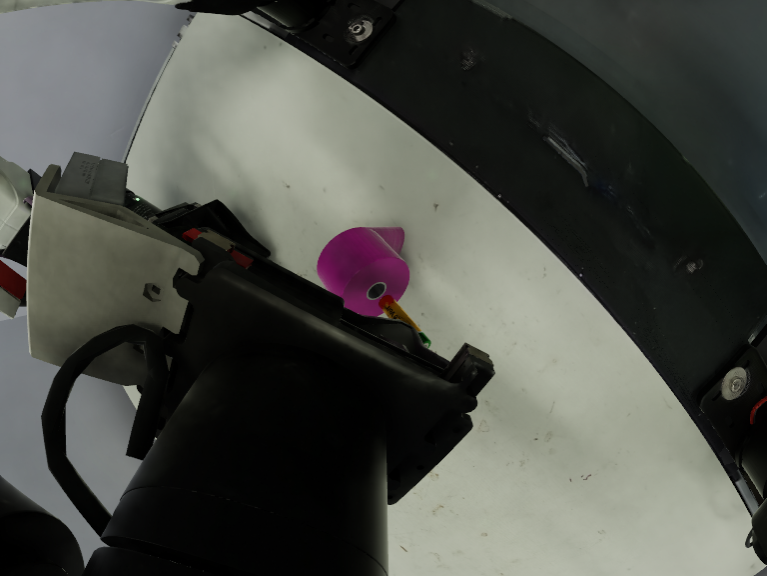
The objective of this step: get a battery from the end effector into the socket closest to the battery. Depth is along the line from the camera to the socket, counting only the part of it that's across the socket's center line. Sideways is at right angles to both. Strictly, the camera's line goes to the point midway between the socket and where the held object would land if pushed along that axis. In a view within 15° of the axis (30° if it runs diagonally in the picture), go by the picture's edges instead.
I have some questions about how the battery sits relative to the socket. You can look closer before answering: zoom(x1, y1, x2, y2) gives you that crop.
zoom(340, 250, 440, 350)
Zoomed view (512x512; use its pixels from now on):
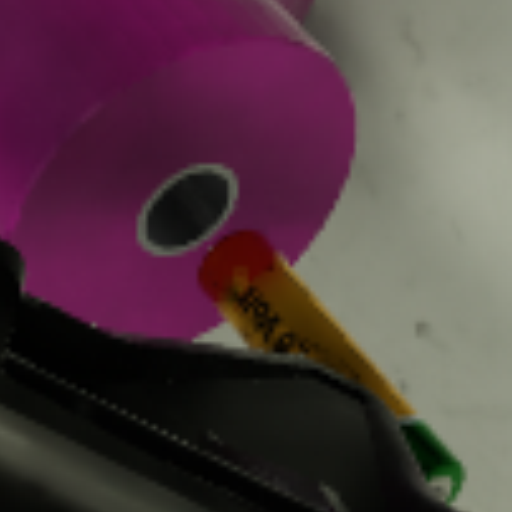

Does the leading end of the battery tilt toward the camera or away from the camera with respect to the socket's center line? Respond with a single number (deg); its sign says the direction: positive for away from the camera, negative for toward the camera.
3

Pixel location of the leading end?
(231, 260)

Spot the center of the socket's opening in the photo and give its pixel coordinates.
(187, 210)

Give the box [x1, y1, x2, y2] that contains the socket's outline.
[145, 171, 230, 248]

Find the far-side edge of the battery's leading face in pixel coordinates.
(247, 280)

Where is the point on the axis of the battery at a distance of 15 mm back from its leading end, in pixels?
(295, 338)

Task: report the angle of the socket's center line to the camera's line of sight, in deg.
53°

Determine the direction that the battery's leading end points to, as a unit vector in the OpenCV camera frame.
[-0.50, -0.58, 0.64]

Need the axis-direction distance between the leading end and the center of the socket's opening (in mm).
10.2 mm

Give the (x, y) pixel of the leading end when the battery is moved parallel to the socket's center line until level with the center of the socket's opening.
(189, 208)

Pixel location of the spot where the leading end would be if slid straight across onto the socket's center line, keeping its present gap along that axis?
(229, 262)

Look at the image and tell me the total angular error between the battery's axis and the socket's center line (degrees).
3°
